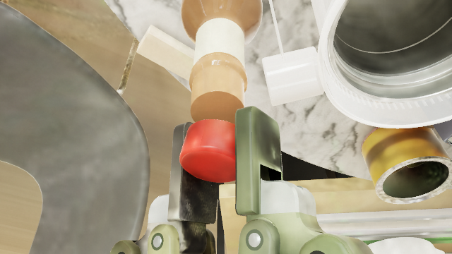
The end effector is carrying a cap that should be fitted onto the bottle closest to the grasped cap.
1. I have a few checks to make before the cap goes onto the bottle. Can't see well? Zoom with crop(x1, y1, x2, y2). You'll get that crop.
crop(160, 70, 280, 190)
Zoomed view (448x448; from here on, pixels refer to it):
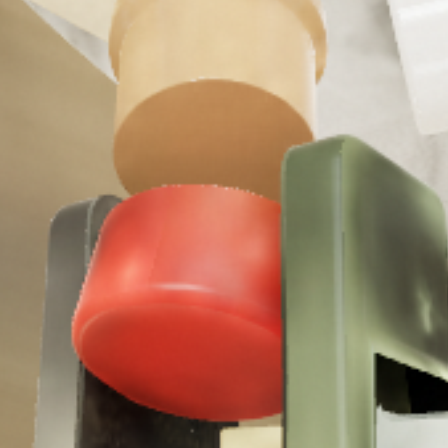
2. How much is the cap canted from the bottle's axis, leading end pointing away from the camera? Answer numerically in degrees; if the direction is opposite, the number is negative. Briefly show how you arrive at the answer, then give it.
Leading end at (219, 258)
10 mm back along its center line: (204, 344)
If it were straight, that would be at (218, 335)
The difference has a component of 11.7 px further from the camera
At about 6.64 px/mm, that's 11.7 / 6.64 = 1.8 mm
Its back end leans asin(1.8 / 10) = 10° that way, so its leading end points nearer to the camera
Answer: -10
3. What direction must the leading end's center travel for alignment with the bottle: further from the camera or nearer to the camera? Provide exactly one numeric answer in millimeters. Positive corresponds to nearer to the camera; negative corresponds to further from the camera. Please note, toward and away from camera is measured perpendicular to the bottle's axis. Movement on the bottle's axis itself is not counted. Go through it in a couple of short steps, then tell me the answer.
Leading end at (219, 258), bottle at (215, 159)
Gap along the axis ≈ 14.9 mm
Pushed straight on, it lands at (220, 159)
Its miss has a component of 0.2 px nearer to the camera
Scale that way ≈ 6.75 px/mm
Offset = 0.2 / 6.75 = 0.0 mm
Answer: 0.0
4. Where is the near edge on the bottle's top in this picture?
(215, 78)
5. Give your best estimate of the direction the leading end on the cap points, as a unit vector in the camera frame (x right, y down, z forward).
[0.13, -0.81, 0.57]
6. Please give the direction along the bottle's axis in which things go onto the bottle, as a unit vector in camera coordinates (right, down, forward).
[-0.01, -0.70, 0.71]
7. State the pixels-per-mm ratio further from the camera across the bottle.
6.7
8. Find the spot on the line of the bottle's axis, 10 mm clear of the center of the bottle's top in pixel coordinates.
(214, 224)
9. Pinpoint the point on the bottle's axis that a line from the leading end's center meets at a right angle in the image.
(214, 258)
